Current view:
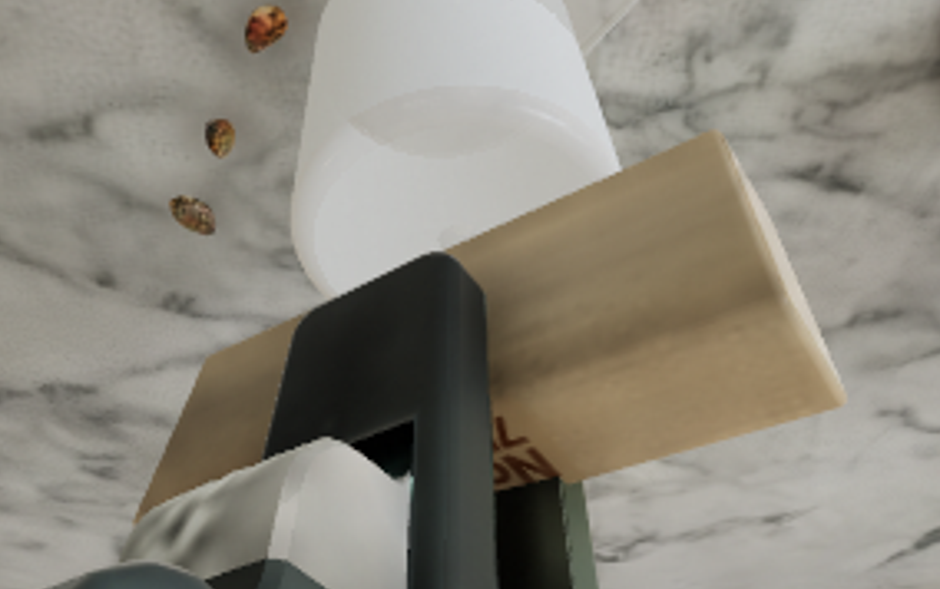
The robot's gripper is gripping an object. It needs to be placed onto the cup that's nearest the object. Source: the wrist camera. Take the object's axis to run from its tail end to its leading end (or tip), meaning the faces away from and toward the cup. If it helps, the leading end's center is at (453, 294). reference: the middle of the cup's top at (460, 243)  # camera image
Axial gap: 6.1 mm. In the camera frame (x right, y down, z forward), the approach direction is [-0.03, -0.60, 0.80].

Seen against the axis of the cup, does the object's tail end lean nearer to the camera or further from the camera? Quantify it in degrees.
Nearer, 4 deg
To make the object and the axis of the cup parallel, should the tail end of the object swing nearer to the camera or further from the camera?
Further
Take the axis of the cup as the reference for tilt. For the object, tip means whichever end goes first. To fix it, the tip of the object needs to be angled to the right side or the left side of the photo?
It needs to be angled to the left side.
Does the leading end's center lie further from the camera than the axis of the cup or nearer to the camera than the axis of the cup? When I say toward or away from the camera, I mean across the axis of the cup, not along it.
Further
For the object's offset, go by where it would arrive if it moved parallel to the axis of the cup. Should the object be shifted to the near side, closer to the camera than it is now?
Yes
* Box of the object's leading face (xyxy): [204, 122, 771, 413]
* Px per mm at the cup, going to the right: 7.7
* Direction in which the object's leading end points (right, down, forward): [0.10, -0.55, 0.83]
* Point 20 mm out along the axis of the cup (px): (470, 374)
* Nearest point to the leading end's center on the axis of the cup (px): (462, 278)
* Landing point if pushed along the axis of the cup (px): (451, 259)
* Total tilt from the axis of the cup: 8 deg
